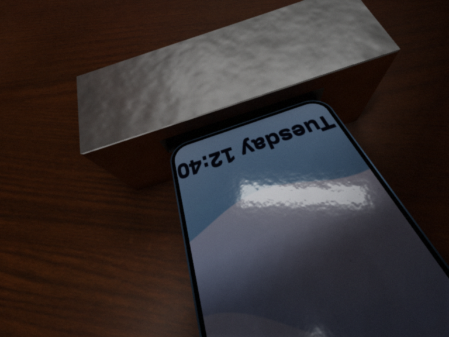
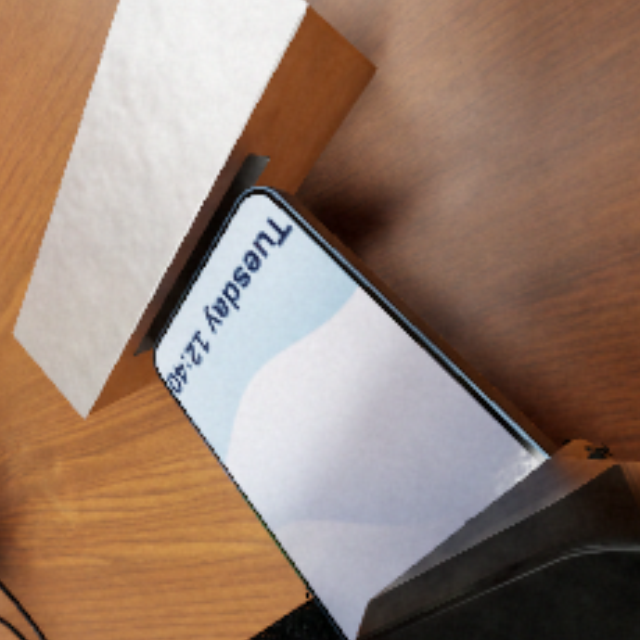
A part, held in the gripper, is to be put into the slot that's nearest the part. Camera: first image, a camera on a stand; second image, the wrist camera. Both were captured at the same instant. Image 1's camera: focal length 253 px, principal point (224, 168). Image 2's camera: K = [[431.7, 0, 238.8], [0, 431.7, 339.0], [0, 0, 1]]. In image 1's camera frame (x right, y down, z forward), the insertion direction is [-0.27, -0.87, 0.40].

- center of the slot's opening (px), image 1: (242, 121)
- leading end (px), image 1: (245, 126)
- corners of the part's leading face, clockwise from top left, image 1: (176, 144), (313, 97), (312, 110), (182, 154)
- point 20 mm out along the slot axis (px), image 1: (255, 156)
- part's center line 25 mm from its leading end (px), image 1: (263, 168)
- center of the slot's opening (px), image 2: (193, 269)
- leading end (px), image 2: (199, 278)
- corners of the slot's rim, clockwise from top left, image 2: (248, 153), (271, 157), (156, 346), (132, 357)
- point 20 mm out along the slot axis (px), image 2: (236, 311)
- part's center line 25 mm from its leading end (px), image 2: (247, 335)
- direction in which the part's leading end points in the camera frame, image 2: [-0.59, -0.72, 0.35]
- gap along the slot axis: 4.5 mm
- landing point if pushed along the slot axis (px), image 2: (190, 269)
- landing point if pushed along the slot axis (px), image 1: (242, 119)
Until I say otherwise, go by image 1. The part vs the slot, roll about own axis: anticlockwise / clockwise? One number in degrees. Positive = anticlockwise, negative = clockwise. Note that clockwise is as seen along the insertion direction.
1
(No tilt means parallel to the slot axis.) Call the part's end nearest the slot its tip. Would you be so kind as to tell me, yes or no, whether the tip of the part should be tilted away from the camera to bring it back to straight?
No
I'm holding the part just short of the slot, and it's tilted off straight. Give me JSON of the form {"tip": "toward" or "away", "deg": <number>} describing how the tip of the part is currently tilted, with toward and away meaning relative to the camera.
{"tip": "away", "deg": 10}
